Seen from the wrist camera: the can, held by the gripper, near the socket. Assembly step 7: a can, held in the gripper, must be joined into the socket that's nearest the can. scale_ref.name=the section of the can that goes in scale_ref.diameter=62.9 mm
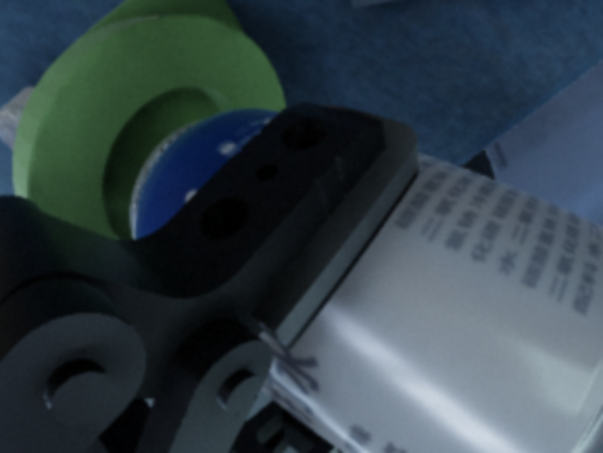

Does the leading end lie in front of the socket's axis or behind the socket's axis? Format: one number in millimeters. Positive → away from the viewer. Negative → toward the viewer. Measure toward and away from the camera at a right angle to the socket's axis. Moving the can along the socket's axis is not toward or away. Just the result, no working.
-9.0
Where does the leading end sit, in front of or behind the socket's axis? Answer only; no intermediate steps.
in front
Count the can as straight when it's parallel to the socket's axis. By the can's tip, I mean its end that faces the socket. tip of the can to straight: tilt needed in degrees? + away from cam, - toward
-2°
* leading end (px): [203, 200]
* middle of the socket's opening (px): [184, 176]
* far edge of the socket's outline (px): [235, 205]
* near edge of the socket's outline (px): [116, 137]
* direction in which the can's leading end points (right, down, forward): [-0.74, -0.38, 0.56]
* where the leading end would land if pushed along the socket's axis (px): [163, 177]
